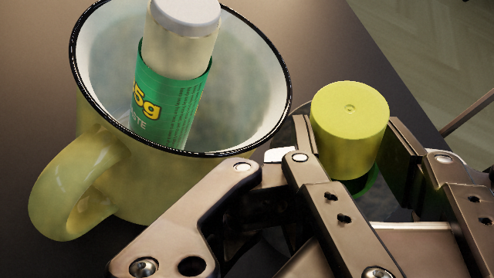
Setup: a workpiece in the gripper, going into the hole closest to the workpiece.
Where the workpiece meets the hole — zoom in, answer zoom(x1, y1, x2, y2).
zoom(250, 80, 400, 230)
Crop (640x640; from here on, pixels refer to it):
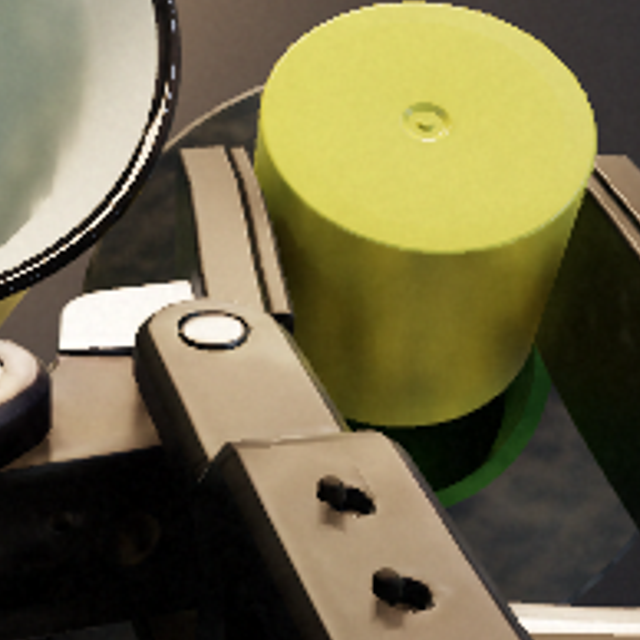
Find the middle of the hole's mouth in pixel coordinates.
(377, 346)
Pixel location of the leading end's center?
(386, 301)
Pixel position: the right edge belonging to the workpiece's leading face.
(534, 300)
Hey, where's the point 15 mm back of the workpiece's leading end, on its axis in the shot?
(405, 214)
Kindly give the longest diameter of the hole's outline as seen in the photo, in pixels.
315
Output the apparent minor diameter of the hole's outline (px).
296
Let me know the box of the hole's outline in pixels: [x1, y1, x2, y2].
[222, 200, 535, 500]
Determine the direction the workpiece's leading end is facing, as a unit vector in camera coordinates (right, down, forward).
[0.06, 0.58, 0.81]
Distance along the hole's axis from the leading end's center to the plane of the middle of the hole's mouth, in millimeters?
Hard to tell from nearly end-on: roughly 0 to 14 mm. A side view would help.
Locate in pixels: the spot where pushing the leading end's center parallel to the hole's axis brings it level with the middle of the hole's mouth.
(375, 325)
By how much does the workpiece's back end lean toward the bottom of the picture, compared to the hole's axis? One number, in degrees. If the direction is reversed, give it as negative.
-20
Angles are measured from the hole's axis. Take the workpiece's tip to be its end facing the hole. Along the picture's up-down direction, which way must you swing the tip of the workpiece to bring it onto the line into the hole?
Upward
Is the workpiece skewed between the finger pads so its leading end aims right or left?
right
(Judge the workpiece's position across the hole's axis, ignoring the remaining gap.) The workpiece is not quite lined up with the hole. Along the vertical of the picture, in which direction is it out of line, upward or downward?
Upward
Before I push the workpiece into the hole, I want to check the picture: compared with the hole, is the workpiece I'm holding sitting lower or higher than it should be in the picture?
higher
